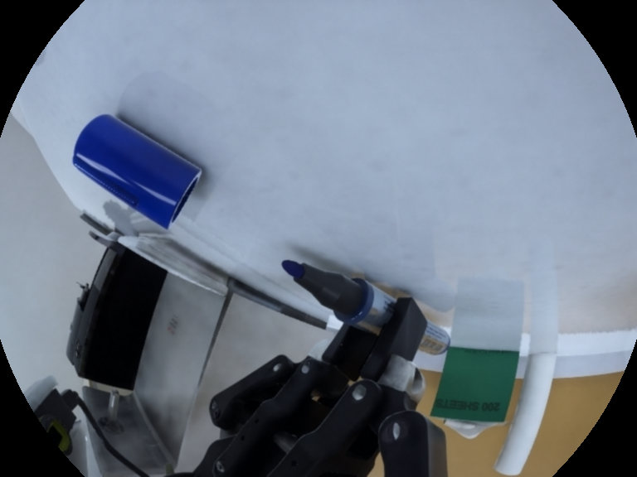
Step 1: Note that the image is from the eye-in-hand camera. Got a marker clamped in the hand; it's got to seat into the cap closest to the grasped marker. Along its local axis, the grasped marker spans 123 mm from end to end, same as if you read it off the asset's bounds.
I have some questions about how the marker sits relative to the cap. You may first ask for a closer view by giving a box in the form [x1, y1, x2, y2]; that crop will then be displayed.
[160, 130, 380, 350]
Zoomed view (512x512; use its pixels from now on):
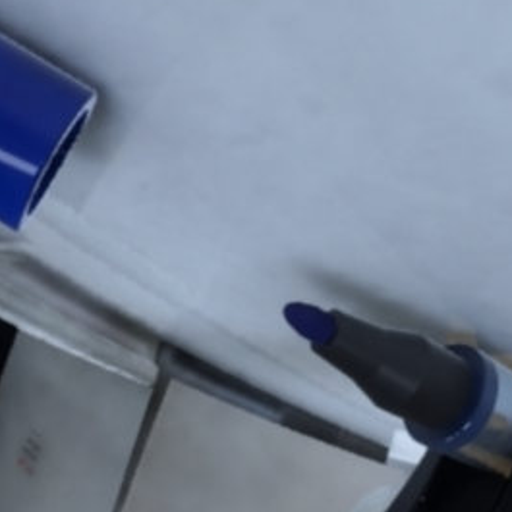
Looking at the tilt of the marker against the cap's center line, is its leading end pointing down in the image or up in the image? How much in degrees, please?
up, 2 deg
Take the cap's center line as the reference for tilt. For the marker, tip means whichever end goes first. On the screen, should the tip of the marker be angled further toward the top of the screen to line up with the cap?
No
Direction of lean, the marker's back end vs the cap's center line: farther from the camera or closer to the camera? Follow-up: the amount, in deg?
0 deg
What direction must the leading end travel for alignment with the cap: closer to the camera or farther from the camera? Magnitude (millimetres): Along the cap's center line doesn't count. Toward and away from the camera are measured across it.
Hard to tell from this view: probably between 6.0 mm closer and 4.0 mm farther. A closer look or another angle would help.
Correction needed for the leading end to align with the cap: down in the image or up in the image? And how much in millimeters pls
up, 1.9 mm
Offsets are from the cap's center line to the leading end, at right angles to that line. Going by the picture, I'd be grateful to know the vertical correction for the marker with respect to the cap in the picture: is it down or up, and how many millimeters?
Up, 1.9 mm
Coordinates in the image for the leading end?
(284, 307)
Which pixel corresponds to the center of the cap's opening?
(57, 162)
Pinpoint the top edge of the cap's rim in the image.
(88, 109)
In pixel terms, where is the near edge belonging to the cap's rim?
(52, 157)
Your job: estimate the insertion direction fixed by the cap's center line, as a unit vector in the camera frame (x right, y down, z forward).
[-0.75, -0.47, -0.47]
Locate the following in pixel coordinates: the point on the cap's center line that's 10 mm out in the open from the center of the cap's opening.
(131, 205)
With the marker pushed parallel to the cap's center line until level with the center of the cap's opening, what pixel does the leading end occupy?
(51, 177)
